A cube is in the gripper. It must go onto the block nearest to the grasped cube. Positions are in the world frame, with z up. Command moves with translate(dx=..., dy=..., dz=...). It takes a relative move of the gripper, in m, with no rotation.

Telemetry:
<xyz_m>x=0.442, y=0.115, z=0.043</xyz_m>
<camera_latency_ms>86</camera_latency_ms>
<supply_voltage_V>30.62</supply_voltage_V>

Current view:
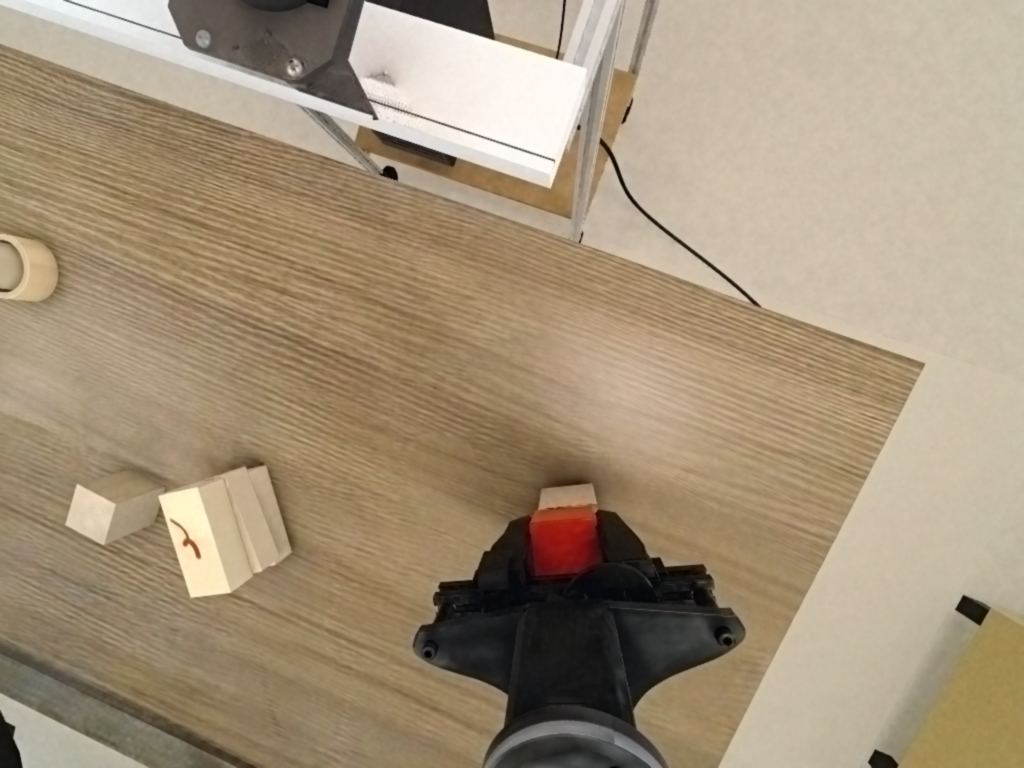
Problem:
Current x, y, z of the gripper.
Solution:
x=0.442, y=0.115, z=0.043

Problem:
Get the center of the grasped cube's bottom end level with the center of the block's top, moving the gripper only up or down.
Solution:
translate(dx=0.000, dy=0.000, dz=-0.005)
